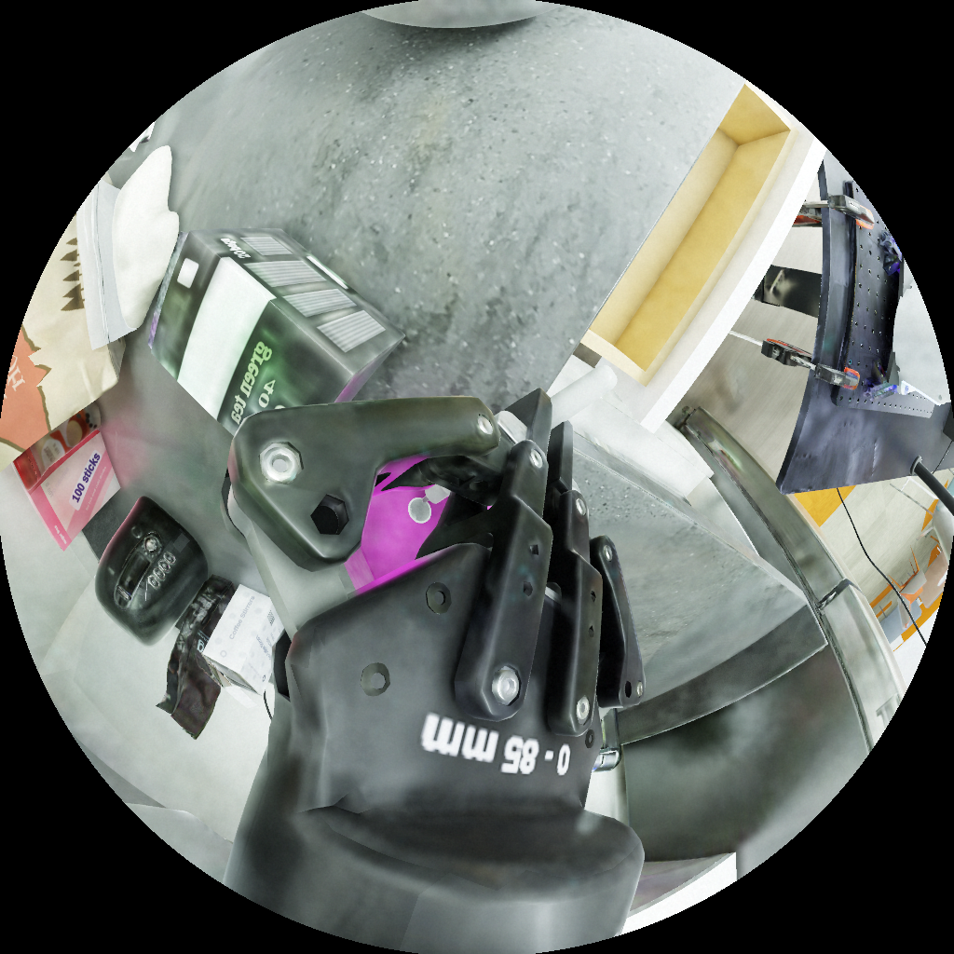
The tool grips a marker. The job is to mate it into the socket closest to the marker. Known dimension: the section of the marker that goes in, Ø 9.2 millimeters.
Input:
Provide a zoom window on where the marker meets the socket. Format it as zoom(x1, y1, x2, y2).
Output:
zoom(390, 460, 490, 560)
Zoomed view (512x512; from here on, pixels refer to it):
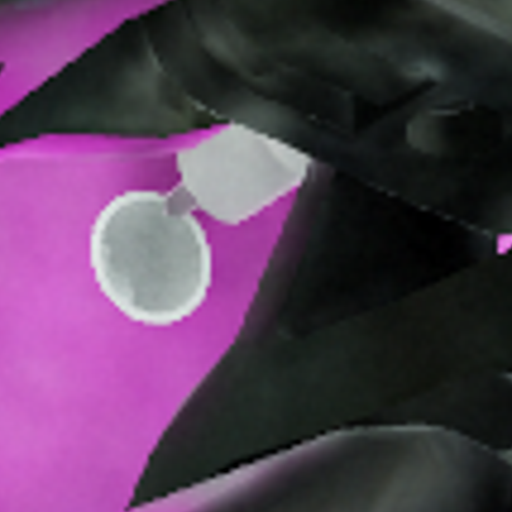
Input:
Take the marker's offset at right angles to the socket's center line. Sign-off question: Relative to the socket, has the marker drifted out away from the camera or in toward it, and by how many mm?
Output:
Out away from the camera, 2.5 mm
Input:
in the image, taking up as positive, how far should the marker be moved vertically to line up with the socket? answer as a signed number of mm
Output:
-3.2 mm
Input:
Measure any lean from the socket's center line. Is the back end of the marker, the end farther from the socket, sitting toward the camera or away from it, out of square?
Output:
Away from it
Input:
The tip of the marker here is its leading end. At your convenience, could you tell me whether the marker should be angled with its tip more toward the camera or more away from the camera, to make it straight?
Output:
Away
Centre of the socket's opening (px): (152, 256)
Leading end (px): (168, 210)
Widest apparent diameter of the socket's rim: 117 px
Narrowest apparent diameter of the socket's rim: 98 px
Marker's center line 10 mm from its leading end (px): (238, 162)
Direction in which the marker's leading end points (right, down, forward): [-0.73, 0.48, 0.48]
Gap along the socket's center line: 2.2 mm
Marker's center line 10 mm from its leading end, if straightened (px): (222, 182)
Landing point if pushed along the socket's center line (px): (156, 216)
